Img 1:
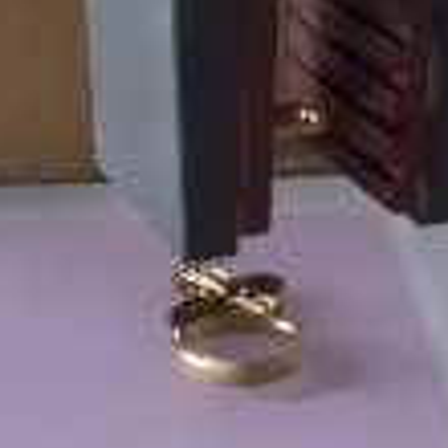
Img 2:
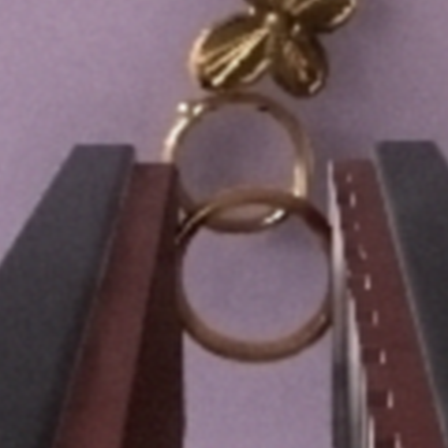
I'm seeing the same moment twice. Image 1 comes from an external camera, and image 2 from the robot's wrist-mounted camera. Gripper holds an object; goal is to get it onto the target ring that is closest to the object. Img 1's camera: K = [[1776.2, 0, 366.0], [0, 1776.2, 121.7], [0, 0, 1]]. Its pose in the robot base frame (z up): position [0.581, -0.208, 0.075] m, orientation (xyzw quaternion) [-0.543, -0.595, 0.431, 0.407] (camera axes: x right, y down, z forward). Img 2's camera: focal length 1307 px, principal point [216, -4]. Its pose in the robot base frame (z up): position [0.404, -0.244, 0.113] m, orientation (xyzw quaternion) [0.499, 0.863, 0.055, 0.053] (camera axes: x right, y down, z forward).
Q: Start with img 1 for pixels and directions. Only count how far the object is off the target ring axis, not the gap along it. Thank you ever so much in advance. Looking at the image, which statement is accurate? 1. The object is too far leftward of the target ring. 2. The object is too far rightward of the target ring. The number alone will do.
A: 2
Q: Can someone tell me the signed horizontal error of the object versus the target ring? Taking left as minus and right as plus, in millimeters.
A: +2.9 mm
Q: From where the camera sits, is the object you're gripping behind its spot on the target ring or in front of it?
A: In front
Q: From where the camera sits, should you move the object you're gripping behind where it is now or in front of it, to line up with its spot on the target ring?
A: Behind
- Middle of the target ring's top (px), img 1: [237, 336]
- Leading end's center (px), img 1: [269, 145]
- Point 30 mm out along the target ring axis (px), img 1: [236, 22]
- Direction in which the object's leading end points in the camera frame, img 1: [-0.02, 0.95, 0.30]
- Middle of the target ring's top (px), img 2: [233, 164]
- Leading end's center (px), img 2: [260, 266]
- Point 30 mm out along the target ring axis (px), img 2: [221, 298]
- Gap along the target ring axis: 19.0 mm
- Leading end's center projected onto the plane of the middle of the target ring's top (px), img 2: [261, 187]
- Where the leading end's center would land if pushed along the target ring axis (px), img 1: [269, 340]
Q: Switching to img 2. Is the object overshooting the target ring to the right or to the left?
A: right
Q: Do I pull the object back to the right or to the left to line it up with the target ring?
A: left
